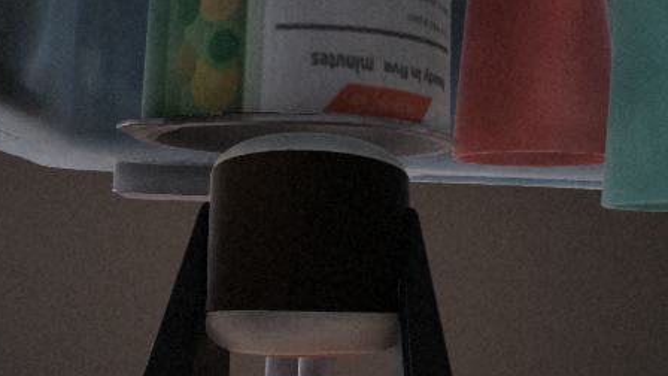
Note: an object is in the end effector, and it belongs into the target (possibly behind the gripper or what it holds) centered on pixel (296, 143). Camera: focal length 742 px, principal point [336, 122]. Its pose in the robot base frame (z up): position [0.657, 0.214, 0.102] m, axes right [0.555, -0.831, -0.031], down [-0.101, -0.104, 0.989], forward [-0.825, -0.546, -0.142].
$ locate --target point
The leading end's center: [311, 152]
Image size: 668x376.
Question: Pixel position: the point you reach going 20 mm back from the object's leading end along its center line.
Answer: [309, 271]
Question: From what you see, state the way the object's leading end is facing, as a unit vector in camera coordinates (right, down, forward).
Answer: [0.01, -0.95, 0.30]
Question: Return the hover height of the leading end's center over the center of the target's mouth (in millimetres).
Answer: 4.7
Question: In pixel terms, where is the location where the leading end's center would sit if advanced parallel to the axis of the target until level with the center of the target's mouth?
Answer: [312, 125]
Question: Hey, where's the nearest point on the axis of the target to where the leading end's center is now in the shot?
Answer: [295, 165]
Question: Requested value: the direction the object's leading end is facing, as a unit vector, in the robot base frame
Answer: [-0.15, -0.08, -0.99]
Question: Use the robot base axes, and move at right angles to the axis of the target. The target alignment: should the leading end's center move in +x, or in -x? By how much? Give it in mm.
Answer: 26.4 mm -x
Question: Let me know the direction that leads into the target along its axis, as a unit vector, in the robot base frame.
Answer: [0.00, 0.00, -1.00]
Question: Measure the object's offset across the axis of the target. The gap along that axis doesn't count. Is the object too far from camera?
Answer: No
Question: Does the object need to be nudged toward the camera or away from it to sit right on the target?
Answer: Away from it
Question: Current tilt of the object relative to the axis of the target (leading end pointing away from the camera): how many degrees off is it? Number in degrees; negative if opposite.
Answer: 10
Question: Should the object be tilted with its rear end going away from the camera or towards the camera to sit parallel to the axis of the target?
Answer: Away
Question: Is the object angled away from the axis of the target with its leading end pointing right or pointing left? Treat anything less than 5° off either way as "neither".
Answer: neither
